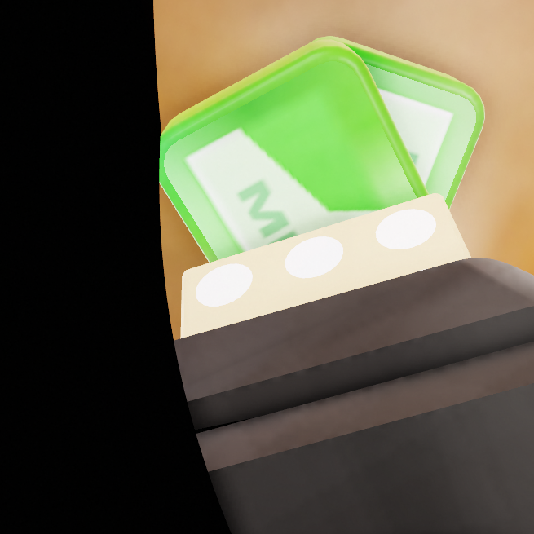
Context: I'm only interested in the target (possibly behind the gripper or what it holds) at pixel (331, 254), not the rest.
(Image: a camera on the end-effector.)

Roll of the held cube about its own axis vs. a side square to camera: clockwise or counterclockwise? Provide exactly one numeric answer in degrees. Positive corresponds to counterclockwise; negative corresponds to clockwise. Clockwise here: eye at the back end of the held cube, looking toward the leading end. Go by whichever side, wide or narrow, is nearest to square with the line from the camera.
6
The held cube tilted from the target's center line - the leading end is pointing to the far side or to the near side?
near side
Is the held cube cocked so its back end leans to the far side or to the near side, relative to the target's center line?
far side
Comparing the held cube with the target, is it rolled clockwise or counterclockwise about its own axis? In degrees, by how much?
clockwise, 10 degrees
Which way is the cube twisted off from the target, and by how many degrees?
Clockwise, 10°
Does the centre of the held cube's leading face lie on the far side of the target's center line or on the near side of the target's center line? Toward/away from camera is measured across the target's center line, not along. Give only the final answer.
far side
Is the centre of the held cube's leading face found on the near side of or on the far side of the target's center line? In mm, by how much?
far side, 11.7 mm
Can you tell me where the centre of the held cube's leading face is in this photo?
(342,320)
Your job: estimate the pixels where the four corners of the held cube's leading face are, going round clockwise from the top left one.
(180,268), (439,187), (477,364), (265,426)
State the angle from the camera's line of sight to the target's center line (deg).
21 degrees
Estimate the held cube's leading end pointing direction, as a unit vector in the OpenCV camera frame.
[-0.13, -0.61, 0.78]
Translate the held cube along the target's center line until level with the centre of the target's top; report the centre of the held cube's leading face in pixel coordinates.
(338,300)
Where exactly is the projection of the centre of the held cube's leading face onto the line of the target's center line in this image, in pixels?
(335,272)
